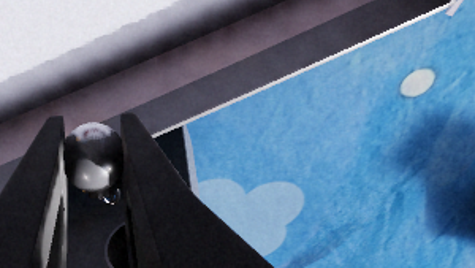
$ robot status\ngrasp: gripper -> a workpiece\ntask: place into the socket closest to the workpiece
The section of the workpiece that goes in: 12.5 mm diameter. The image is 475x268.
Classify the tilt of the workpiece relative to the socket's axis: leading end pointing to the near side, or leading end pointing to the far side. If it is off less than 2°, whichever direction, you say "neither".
Far side
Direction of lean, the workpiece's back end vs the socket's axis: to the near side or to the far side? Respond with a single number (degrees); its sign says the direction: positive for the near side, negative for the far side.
4
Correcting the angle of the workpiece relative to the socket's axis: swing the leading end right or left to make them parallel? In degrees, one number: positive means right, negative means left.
1
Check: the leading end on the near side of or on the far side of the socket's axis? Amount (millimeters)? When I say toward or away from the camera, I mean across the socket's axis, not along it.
9.7 mm to the near side
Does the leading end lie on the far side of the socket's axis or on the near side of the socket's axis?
Near side
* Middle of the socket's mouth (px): (133,246)
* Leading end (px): (112,203)
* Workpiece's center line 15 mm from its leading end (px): (95,160)
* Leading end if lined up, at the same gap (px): (101,172)
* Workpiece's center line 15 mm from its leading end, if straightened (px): (92,157)
